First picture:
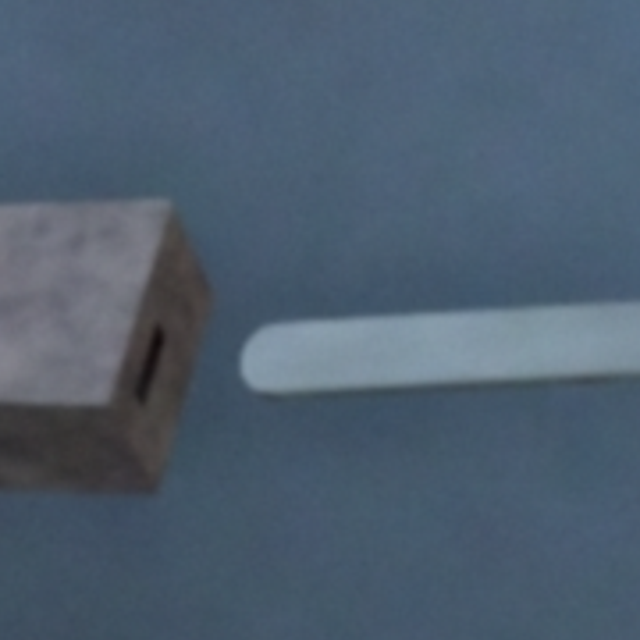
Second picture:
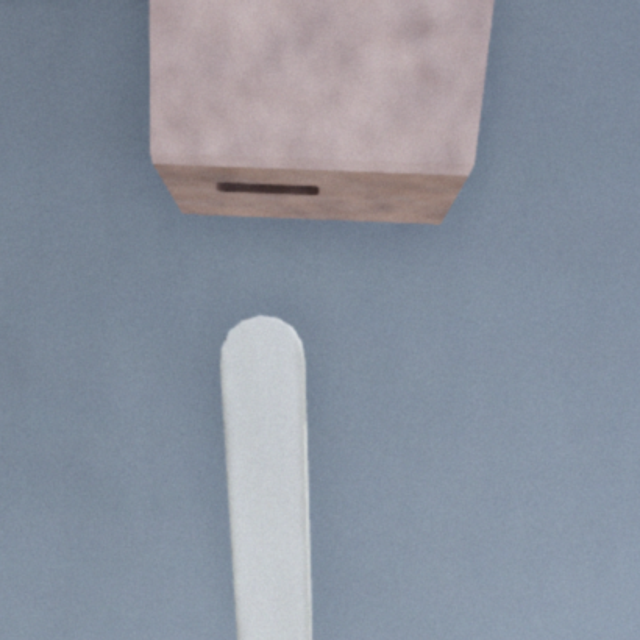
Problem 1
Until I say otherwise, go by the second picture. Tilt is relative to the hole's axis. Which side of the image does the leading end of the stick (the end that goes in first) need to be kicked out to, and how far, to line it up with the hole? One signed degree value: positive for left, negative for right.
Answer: -5°
